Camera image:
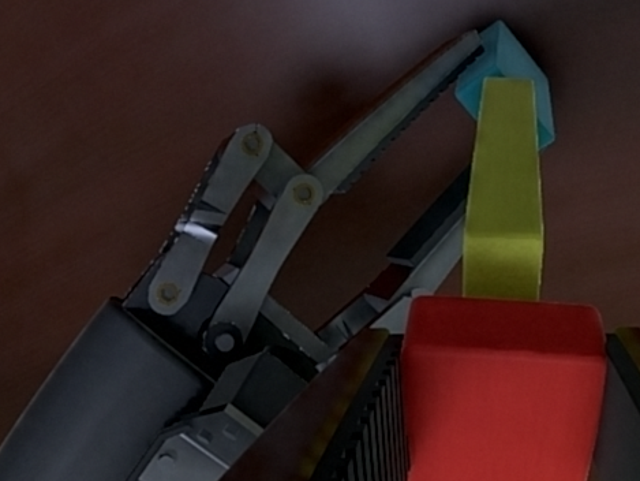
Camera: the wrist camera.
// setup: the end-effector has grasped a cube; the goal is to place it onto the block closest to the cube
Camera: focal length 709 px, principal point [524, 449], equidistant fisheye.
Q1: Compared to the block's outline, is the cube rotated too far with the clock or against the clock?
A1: with
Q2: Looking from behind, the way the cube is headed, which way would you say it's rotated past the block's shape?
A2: Clockwise.
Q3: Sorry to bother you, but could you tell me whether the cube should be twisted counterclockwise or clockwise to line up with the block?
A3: Counterclockwise
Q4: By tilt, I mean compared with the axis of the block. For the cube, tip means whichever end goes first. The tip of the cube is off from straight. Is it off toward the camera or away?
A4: away
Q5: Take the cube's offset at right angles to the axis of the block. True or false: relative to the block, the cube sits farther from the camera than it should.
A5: True
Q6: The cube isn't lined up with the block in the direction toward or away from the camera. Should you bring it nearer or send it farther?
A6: Nearer
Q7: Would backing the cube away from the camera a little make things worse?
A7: Yes
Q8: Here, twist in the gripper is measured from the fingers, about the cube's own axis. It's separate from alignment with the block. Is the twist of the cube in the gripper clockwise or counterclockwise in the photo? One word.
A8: clockwise
